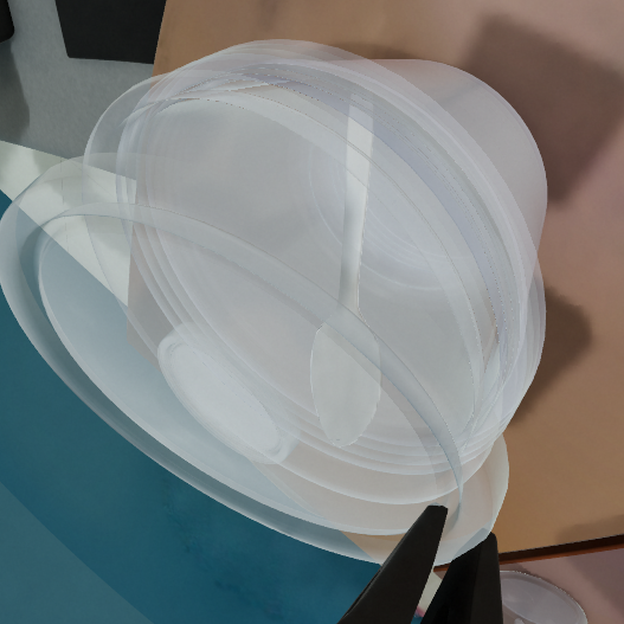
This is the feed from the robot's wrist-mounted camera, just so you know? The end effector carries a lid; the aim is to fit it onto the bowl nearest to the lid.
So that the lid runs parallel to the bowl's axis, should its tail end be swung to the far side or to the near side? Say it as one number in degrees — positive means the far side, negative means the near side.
+1
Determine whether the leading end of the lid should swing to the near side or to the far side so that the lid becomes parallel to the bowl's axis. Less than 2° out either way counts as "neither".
neither
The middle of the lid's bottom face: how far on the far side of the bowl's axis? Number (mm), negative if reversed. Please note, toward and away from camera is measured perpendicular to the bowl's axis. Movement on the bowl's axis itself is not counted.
0.0
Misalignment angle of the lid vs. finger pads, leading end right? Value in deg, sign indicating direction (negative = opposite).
-1
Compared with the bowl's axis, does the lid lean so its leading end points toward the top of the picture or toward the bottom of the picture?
Up
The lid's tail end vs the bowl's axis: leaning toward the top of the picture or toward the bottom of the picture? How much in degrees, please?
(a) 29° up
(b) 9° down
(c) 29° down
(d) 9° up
b
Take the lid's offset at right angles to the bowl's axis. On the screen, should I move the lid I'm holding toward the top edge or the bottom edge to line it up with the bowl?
top
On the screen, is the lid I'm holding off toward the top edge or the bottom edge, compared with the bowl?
bottom
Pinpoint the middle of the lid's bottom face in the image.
(229, 398)
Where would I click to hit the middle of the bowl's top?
(246, 331)
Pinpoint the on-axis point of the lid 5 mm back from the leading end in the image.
(217, 416)
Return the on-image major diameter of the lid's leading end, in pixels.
567 px
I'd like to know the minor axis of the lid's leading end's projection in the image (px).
263 px
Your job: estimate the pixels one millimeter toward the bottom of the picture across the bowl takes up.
4.4
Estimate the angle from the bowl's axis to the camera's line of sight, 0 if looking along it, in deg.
62°
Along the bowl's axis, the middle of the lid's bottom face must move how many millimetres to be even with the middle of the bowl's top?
14.3 mm
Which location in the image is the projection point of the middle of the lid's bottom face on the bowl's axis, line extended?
(203, 372)
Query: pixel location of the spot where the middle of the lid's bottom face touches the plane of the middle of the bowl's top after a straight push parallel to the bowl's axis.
(270, 356)
